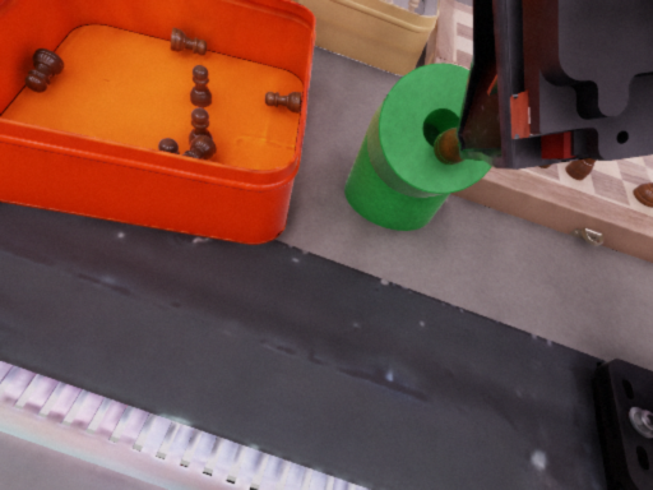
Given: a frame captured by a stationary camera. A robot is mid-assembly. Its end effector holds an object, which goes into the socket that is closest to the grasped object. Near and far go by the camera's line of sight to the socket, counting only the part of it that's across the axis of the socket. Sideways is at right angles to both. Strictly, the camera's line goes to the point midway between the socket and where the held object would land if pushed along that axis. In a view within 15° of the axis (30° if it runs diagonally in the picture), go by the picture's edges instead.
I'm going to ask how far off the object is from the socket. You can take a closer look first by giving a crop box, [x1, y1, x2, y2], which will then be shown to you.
[390, 80, 520, 210]
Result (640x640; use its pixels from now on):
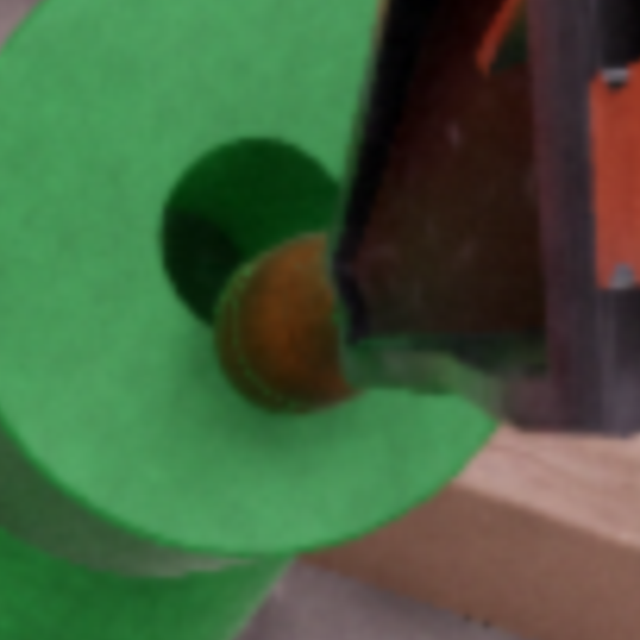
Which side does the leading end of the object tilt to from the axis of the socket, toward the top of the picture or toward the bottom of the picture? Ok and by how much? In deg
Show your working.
Leading end at (293, 333)
10 mm back along its center line: (330, 315)
If it were straight, that would be at (331, 316)
The difference has a component of 0.6 px toward the top of the picture
At about 9.72 px/mm, that's 0.6 / 9.72 = 0.1 mm
Its back end leans asin(0.1 / 10) = 1° that way, so its leading end points toward the bottom of the picture
Answer: 1° down
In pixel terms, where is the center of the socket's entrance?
(256, 238)
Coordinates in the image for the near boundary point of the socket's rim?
(170, 285)
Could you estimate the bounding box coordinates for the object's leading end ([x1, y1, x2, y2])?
[211, 248, 374, 418]
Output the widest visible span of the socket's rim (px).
201
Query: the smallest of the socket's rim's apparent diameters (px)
192
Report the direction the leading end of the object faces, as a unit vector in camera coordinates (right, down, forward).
[-0.07, -0.06, 1.00]
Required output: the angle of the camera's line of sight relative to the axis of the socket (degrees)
24
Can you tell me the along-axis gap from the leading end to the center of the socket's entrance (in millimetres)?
1.8
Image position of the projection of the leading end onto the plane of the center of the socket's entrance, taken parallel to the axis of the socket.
(286, 336)
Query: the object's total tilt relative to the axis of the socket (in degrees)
0
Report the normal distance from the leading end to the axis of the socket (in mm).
11.1
